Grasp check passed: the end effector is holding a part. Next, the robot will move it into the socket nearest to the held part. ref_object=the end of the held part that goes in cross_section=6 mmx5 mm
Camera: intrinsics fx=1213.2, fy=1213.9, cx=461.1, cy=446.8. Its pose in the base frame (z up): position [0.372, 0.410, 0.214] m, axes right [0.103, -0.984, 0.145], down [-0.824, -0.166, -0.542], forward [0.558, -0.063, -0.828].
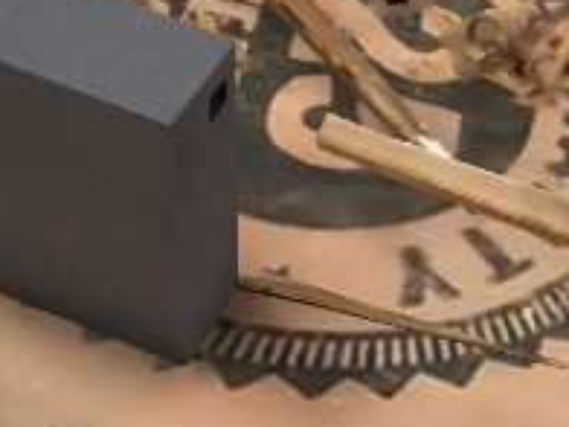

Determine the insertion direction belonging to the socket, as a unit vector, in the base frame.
[0.25, 0.97, 0.00]

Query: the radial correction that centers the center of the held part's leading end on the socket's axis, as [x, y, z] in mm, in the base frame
[4.7, -1.2, -6.7]

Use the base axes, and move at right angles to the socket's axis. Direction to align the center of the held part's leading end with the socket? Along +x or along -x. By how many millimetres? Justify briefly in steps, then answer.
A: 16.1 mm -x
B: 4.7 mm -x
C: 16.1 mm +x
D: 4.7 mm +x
Move toward the bottom of the picture ≈ 1.3 mm, along [-0.68, 0.17, -0.71]
Move to the far side ≈ 8.1 mm, along [0.69, -0.18, -0.70]
x: 1.3 × -0.68 + 8.1 × 0.69 = 4.7 mm
Final answer: D

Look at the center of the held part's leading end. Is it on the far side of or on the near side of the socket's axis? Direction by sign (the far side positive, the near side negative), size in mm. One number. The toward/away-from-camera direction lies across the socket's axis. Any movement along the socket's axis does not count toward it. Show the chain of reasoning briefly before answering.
Leading end at (323, 131), socket at (218, 100)
Gap along the axis ≈ 20.7 mm
Pushed straight in, it lands at (203, 85)
Its miss has a component of 18.5 px to the near side
Scale that way ≈ 2.28 px/mm
Offset = 18.5 / 2.28 = 8.1 mm
Final answer: -8.1

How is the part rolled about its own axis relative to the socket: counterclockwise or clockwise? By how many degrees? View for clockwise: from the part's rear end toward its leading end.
Can't tell exactly from this view: probably between 11° counterclockwise and 47° counterclockwise. A closer look or another angle would help.

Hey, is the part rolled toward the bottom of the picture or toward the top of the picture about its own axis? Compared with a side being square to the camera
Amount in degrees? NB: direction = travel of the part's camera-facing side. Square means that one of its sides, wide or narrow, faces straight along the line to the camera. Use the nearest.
Hard to tell from this view: probably between 31° up and 4° down. A closer look or another angle would help.
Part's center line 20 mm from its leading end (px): (441, 175)
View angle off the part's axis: 74°
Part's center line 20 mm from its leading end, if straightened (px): (441, 175)
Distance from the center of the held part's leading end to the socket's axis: 8.2 mm
